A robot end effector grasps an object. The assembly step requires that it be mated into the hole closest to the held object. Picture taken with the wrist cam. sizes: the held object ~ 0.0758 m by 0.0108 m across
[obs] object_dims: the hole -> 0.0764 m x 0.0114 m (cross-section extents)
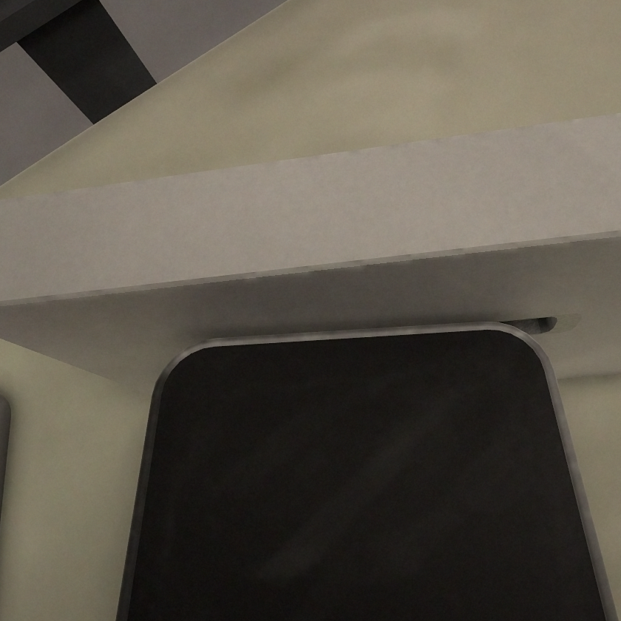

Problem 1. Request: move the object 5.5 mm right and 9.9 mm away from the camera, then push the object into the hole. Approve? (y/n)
No. Tilt the object's back end 7° away from the camera, pivoting on its leading end. Twist it 7° counterclockwise, as seen from its back end. Then make that move, and push it straight in.
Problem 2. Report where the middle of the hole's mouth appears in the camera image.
(377, 341)
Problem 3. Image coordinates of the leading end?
(351, 336)
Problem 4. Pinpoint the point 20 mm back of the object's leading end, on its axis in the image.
(355, 436)
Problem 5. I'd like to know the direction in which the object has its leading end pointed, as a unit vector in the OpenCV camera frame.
[-0.05, -0.85, 0.53]
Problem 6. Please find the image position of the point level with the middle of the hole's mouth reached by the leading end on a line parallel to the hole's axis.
(350, 328)
